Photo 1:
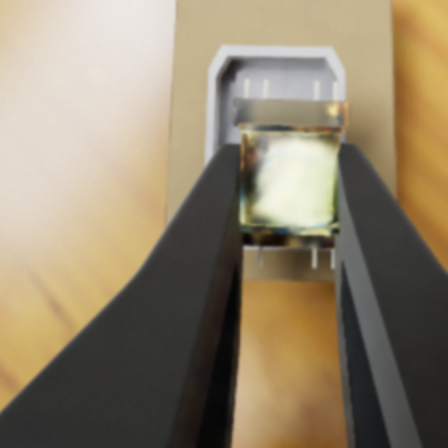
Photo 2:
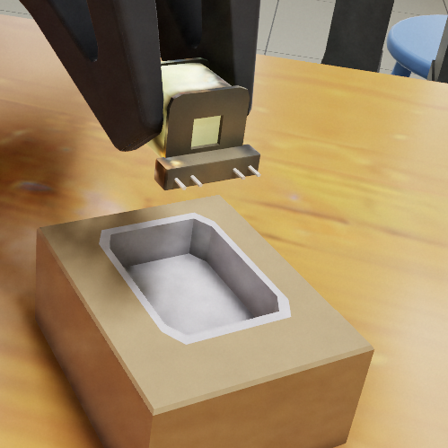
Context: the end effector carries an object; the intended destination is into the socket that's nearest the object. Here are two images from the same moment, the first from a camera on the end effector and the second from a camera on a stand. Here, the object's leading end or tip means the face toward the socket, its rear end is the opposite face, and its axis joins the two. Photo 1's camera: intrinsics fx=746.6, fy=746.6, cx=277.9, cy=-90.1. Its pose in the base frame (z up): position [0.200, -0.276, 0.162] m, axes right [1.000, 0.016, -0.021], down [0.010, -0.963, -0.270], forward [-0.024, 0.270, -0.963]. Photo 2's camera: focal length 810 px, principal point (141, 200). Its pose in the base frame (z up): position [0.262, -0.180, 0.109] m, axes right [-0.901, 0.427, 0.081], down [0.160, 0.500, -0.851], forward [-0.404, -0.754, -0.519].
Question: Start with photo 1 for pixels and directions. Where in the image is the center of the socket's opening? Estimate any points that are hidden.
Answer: (275, 144)

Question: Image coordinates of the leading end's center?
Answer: (289, 169)

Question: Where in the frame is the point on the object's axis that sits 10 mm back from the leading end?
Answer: (289, 175)

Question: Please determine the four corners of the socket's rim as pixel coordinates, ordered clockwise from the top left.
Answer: (216, 55), (337, 57), (338, 238), (209, 236)

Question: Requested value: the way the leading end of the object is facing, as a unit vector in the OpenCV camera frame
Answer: [0.01, 0.25, 0.97]

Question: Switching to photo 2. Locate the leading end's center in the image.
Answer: (183, 155)

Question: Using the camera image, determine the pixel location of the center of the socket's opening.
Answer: (190, 270)

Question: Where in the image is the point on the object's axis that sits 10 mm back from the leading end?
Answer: (189, 100)

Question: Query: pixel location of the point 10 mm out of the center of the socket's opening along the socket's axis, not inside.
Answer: (196, 224)

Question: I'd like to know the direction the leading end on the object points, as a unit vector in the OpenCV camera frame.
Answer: [-0.07, 0.86, 0.51]

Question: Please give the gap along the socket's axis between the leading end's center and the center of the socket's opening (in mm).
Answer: 22.7 mm

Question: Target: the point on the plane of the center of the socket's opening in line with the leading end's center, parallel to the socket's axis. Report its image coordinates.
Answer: (170, 264)

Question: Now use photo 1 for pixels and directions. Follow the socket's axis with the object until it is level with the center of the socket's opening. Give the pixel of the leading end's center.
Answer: (290, 161)

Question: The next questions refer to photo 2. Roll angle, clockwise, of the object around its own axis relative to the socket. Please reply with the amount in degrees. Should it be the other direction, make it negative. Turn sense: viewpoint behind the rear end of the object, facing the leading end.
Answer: 1

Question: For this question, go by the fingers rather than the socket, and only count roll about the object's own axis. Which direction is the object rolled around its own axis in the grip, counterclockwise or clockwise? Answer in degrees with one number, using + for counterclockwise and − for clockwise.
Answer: -2

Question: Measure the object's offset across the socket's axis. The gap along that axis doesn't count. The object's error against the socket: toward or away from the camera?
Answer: Away

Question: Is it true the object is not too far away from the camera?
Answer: No

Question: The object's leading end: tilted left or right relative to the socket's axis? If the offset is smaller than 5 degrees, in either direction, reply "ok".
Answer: ok

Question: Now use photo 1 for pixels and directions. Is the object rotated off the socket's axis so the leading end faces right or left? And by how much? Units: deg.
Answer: 0 degrees
